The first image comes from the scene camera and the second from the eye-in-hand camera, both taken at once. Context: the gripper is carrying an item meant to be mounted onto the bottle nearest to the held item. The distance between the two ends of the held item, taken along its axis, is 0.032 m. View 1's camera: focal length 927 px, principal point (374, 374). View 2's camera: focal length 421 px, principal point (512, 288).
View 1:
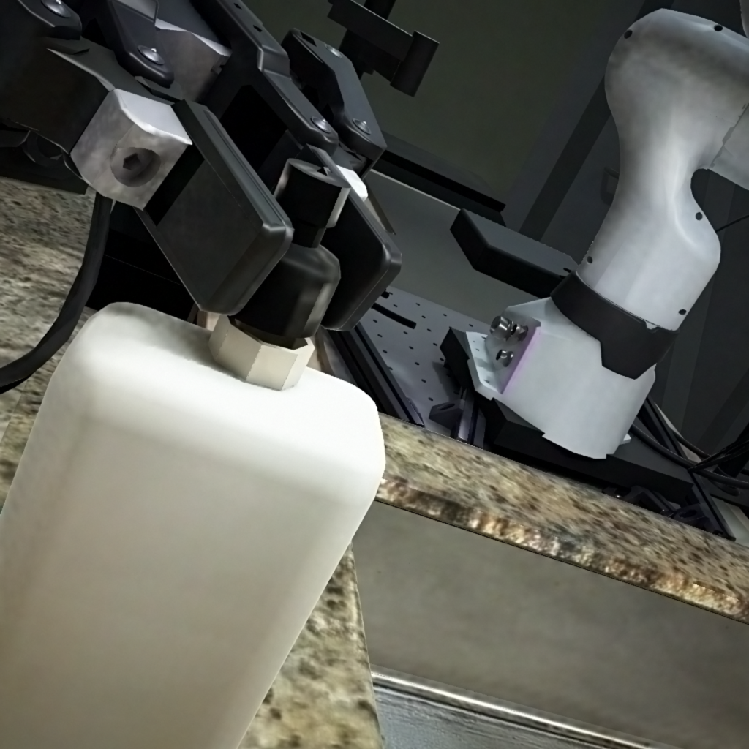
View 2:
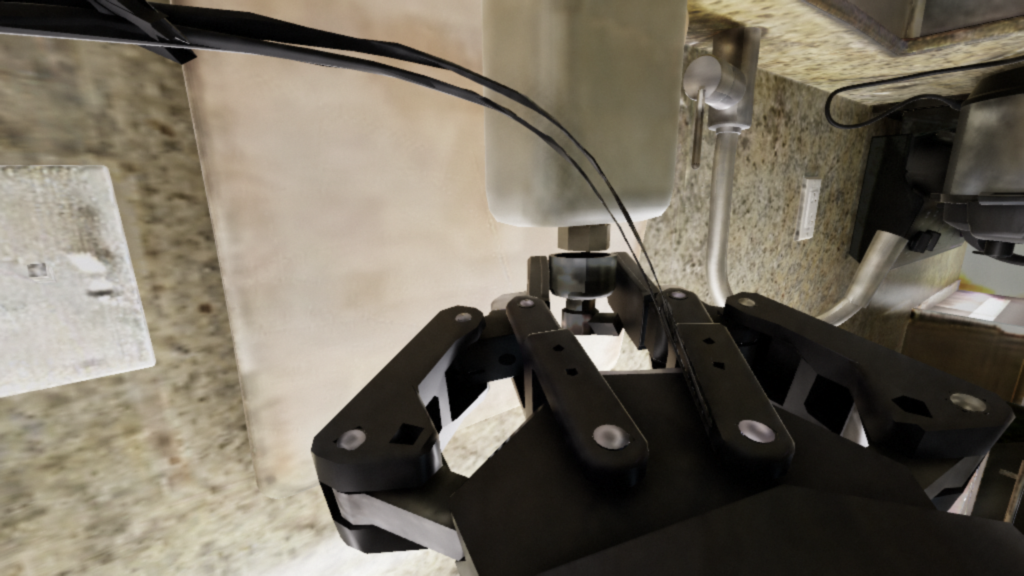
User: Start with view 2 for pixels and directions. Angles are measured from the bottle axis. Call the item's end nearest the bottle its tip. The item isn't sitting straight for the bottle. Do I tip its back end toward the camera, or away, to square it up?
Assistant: Away
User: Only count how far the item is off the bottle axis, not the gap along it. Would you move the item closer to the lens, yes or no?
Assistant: No
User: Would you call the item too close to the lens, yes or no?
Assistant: Yes
